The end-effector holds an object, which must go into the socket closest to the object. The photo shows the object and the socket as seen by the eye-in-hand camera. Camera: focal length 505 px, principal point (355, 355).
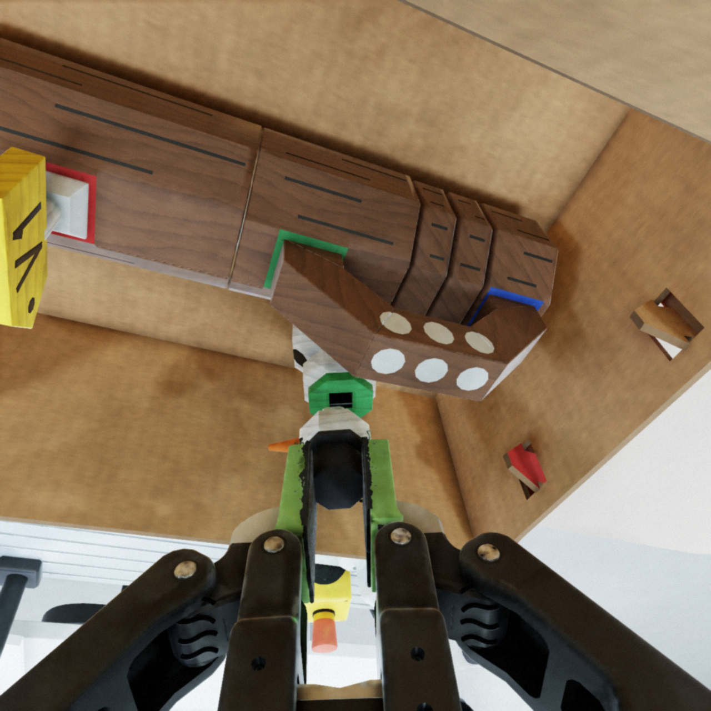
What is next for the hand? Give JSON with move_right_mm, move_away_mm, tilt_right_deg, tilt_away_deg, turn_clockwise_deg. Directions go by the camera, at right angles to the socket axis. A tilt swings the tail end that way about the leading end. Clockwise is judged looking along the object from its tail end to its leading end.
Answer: {"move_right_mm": 3.1, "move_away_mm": 0.7, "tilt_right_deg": 0, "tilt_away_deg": 16, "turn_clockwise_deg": 1}
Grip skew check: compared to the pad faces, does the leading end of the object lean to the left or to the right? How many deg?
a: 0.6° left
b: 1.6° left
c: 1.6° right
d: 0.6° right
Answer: b
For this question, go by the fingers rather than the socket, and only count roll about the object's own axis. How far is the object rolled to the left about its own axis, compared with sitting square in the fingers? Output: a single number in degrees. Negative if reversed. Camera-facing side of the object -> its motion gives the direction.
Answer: 1.1
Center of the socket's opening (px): (341, 402)
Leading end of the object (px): (333, 412)
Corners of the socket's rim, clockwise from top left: (327, 394), (354, 393), (354, 411), (328, 412)
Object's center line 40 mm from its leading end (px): (337, 481)
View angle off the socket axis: 47.2°
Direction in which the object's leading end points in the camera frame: [-0.07, -0.44, 0.90]
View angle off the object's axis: 32.4°
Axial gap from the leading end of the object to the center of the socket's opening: 5 mm
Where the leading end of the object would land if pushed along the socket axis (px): (333, 402)
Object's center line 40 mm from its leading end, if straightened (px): (338, 505)
